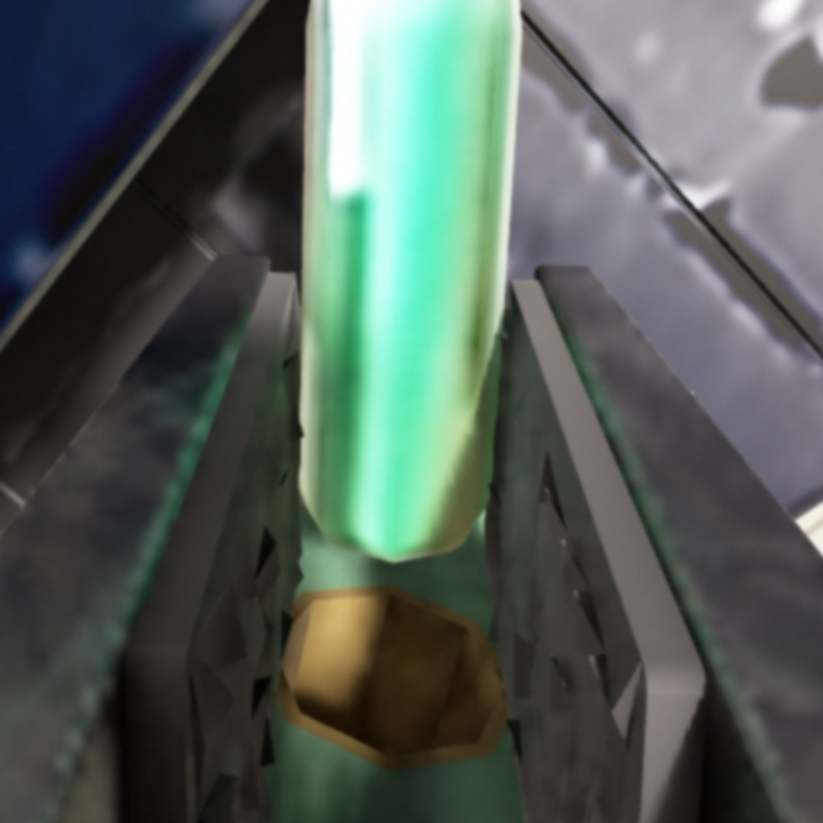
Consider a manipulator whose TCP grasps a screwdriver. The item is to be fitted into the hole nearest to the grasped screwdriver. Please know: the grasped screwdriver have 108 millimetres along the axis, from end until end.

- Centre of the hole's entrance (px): [389, 666]
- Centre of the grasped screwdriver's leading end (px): [393, 519]
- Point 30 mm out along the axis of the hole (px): [473, 334]
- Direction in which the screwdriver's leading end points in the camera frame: [-0.03, 0.93, 0.36]
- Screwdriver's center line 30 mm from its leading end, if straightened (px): [487, 126]
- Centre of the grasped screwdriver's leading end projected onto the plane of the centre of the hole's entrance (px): [356, 675]
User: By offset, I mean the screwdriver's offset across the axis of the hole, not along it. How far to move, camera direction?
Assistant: 2.1 mm away from the camera.
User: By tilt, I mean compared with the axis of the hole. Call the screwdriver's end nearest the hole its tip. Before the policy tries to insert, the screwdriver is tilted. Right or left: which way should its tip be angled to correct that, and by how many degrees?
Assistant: Left, 9 degrees
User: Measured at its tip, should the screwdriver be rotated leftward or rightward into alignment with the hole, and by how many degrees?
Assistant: Leftward, 9°
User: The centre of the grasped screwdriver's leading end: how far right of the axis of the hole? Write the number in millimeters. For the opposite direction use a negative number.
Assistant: -2.4
